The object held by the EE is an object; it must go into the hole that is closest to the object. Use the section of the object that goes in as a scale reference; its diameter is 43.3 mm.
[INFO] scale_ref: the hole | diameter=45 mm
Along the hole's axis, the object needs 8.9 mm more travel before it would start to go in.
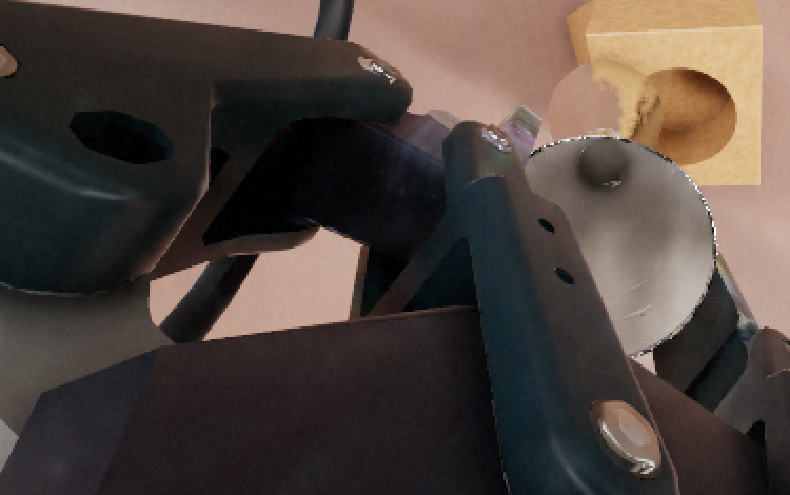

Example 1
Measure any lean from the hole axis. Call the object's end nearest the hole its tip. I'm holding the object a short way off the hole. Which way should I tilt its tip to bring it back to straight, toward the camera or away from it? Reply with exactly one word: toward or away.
toward
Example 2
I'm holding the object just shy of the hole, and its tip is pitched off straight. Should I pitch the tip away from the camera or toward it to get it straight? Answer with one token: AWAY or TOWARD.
TOWARD
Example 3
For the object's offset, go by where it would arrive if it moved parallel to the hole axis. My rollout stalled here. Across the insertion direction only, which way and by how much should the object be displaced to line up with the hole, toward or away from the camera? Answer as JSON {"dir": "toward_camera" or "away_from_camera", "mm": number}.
{"dir": "away_from_camera", "mm": 2.8}
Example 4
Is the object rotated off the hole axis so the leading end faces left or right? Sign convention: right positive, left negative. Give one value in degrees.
-3.9
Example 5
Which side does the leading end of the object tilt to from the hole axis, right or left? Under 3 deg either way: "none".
left
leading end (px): (605, 117)
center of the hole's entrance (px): (679, 118)
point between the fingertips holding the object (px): (593, 206)
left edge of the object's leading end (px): (548, 111)
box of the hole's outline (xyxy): [622, 67, 737, 165]
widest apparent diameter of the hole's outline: 115 px
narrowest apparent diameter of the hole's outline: 97 px
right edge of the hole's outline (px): (736, 124)
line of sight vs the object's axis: 13.3 deg
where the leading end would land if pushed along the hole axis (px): (608, 105)
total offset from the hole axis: 28.3 mm
